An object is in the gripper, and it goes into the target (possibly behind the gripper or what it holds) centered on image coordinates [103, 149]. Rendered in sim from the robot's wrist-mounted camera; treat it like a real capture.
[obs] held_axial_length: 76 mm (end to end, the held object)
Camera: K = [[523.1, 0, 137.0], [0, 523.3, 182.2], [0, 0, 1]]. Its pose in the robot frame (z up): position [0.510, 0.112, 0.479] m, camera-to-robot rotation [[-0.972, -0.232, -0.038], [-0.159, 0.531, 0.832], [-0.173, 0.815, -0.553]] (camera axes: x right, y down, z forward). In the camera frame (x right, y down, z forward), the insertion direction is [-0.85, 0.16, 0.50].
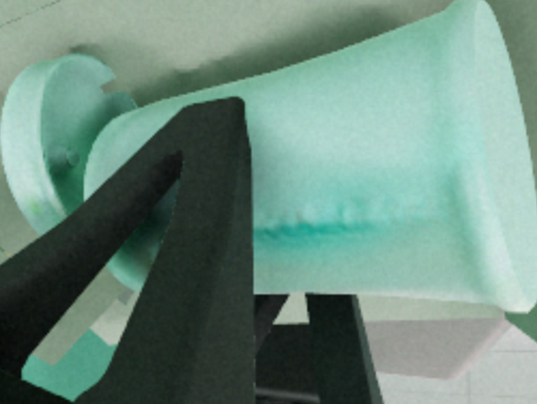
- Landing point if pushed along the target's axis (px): [120, 206]
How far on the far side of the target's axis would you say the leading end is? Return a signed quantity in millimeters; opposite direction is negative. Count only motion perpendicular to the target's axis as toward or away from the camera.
2.6
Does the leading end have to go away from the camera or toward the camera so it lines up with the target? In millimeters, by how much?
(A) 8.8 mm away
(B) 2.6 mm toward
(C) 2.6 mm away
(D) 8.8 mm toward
B
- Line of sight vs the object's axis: 49 degrees
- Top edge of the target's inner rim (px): [85, 57]
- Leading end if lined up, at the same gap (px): [135, 141]
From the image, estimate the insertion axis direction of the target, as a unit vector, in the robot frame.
[0.77, 0.64, 0.00]
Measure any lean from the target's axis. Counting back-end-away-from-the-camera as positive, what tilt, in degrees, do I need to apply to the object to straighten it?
12 degrees
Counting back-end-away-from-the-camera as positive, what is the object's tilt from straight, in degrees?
-12 degrees
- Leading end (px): [152, 201]
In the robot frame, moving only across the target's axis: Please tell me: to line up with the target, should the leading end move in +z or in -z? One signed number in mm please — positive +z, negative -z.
-10.2
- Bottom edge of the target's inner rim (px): [121, 239]
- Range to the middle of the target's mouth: 13.7 cm
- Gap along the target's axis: 9.8 mm
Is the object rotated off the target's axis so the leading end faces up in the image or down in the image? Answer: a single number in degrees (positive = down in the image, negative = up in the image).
0
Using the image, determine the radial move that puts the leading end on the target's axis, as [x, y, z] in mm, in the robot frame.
[7.8, -9.4, -10.2]
